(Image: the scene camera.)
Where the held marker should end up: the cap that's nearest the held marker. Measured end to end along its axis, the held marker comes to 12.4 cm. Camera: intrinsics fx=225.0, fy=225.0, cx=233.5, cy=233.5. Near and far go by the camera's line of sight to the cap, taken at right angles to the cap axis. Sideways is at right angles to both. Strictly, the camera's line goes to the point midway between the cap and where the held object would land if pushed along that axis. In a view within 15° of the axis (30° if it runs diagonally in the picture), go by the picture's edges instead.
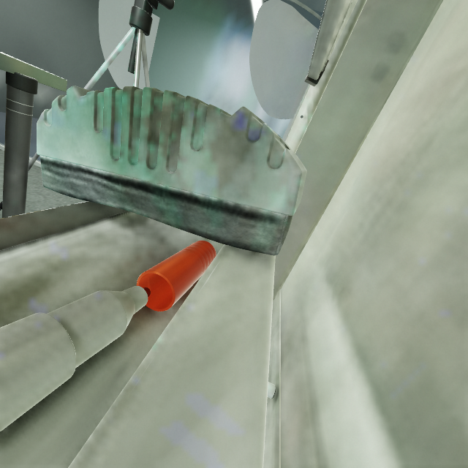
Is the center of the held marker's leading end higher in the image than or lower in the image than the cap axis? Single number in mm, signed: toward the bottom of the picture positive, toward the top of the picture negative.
-1.6
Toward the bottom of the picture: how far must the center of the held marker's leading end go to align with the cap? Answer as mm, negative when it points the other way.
+1.6
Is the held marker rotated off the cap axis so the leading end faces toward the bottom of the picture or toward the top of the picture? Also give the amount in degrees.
5.6° down
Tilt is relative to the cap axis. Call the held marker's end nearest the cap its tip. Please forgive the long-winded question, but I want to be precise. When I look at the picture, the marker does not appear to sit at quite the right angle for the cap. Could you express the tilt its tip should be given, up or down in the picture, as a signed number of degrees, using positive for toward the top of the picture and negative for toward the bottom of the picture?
+5.6°
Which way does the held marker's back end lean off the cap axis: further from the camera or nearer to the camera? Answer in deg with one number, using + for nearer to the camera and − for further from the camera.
-0.9
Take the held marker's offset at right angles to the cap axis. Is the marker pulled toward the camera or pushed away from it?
pulled
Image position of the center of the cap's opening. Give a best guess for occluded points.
x=155, y=291
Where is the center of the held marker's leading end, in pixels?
x=148, y=290
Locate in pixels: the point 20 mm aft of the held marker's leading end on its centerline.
x=94, y=321
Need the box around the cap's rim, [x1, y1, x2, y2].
[138, 273, 172, 309]
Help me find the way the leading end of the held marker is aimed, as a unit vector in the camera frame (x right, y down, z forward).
[0.35, -0.17, 0.92]
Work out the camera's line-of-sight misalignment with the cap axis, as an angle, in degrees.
45.2
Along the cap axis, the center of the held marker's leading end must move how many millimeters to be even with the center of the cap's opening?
3.3 mm
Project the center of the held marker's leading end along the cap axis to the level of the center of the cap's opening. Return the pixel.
x=154, y=286
